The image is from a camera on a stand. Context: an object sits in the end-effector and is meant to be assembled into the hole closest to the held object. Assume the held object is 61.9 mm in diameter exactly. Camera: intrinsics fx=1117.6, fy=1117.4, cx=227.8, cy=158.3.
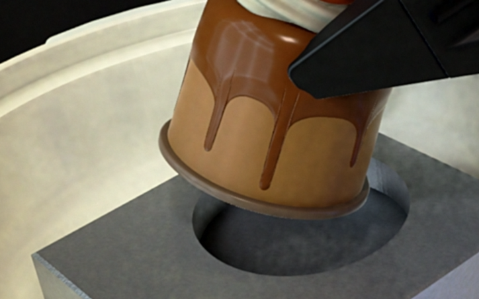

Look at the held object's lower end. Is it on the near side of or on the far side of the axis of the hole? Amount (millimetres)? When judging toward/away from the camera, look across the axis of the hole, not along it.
2.3 mm to the far side

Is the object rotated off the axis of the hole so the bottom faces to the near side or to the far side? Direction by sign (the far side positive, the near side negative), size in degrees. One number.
-7

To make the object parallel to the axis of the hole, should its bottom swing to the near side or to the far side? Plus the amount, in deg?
7° to the far side

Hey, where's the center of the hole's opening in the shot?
[299, 206]

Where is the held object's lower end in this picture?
[262, 166]

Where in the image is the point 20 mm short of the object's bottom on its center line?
[280, 104]

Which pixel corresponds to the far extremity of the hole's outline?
[289, 149]

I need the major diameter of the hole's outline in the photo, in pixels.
219

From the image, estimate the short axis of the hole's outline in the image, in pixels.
125

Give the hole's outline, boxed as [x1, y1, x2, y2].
[192, 148, 410, 275]

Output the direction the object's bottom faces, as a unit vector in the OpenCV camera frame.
[-0.24, 0.88, 0.41]

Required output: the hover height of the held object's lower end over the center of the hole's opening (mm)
14.1

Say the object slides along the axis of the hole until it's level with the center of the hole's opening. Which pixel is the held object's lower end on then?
[268, 206]
